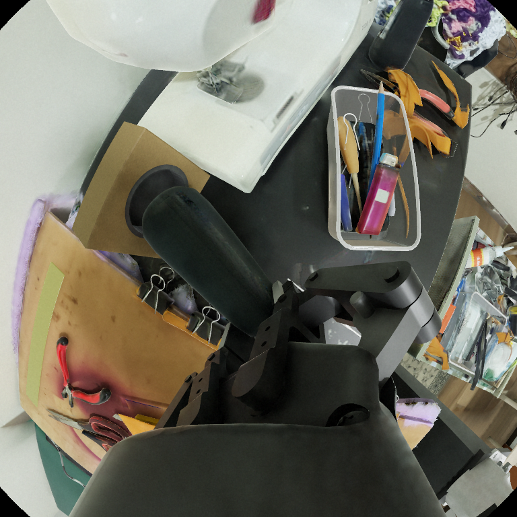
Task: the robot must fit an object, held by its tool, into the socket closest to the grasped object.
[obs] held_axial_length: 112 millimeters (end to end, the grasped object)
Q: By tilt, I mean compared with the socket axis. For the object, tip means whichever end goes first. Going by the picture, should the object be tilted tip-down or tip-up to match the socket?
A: tip-down
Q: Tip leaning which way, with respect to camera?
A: Toward the camera.
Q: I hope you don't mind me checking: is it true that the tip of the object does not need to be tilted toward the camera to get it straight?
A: Yes
